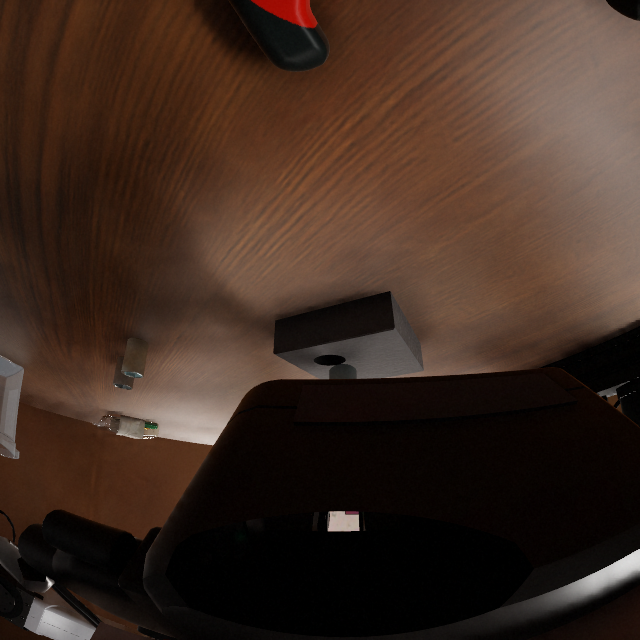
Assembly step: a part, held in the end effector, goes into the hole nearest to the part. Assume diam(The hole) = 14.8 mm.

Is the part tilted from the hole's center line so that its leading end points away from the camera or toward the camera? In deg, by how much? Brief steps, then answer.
If it were straight, the part would be seen about 72° from end-on
It's seen about 60° from end-on
Its rear end leans 72 - 60 = 12° toward the camera, so its leading end points away from the camera
Final answer: away, 12°
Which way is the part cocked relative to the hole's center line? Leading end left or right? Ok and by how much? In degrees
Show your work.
Leading end at (342, 370)
10 mm back along its center line: (343, 390)
If it were straight, that would be at (343, 391)
The difference has a component of 0.3 px left
At about 2.26 px/mm, that's 0.3 / 2.26 = 0.1 mm
Its rear end leans asin(0.1 / 10) = 1° that way, so its leading end points right
Final answer: right, 1°
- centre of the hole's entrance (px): (329, 360)
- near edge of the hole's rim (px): (329, 354)
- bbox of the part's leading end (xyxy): [329, 363, 356, 376]
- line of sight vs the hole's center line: 70°
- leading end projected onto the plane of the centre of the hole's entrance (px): (342, 360)
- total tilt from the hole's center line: 12°
